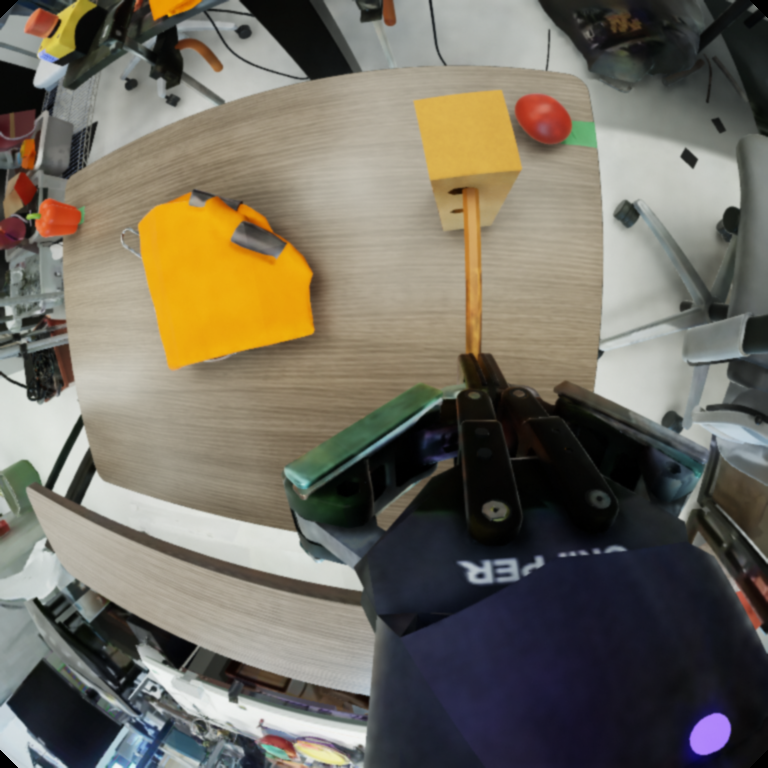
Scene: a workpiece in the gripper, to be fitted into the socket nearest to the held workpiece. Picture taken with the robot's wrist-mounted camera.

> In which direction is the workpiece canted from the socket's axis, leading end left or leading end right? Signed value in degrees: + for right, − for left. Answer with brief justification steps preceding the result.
Leading end at (470, 188)
50 mm back along its center line: (473, 295)
If it were straight, that would be at (487, 295)
The difference has a component of 13.7 px left
At about 2.18 px/mm, that's 13.7 / 2.18 = 6.3 mm
Its rear end leans asin(6.3 / 50) = 7° that way, so its leading end points right
Answer: 7
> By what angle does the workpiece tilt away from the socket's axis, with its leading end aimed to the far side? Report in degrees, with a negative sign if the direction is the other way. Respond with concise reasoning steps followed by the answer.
If it were straight, the workpiece would be seen about 75° from end-on
It's seen about 76° from end-on
Its rear end leans 76 - 75 = 1° to the far side, so its leading end points to the near side
Answer: -1
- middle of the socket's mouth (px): (460, 191)
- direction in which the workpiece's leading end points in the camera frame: [-0.04, -0.96, -0.28]
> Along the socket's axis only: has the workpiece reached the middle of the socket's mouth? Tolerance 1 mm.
yes
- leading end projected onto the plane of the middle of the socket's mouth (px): (470, 187)
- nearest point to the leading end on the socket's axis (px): (460, 192)
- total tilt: 7°
